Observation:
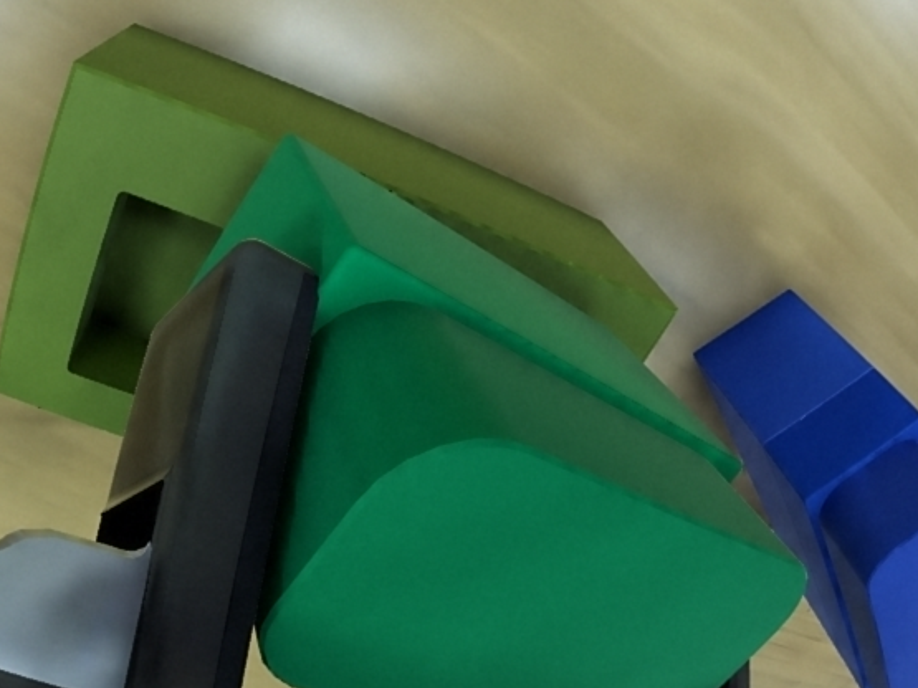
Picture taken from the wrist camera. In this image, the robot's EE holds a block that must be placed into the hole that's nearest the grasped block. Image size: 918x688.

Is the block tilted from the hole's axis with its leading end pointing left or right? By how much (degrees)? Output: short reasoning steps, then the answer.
Leading end at (410, 328)
50 mm back along its center line: (558, 572)
If it were straight, that would be at (476, 591)
The difference has a component of 84.8 px right
At about 10.3 px/mm, that's 84.8 / 10.3 = 8.2 mm
Its back end leans asin(8.2 / 50) = 9° that way, so its leading end points left
Answer: left, 9°
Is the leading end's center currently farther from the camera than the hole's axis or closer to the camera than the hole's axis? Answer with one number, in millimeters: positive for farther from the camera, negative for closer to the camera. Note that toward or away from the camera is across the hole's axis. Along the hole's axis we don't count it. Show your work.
Leading end at (410, 328), hole at (283, 354)
Gap along the axis ≈ 8.7 mm
Pushed straight in, it lands at (403, 300)
Its miss has a component of 42.9 px closer to the camera
Scale that way ≈ 5.47 px/mm
Offset = 42.9 / 5.47 = 7.8 mm
Answer: -7.8
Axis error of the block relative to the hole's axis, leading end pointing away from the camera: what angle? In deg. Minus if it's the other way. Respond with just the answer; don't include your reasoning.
0
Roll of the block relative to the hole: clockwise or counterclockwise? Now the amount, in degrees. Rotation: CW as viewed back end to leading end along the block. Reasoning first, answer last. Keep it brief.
Across its leading end, its midline runs from (352, 407) to (472, 242)
Matched to the hole, that would run from (368, 413) to (456, 234)
So it's rolled about 11° clockwise
Answer: clockwise, 11°
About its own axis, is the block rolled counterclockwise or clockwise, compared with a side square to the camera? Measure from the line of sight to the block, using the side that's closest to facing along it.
counterclockwise
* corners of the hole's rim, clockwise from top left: (119, 189), (509, 335), (419, 483), (65, 371)
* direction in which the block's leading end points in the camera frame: [-0.28, -0.44, 0.85]
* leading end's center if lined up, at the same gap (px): (282, 385)
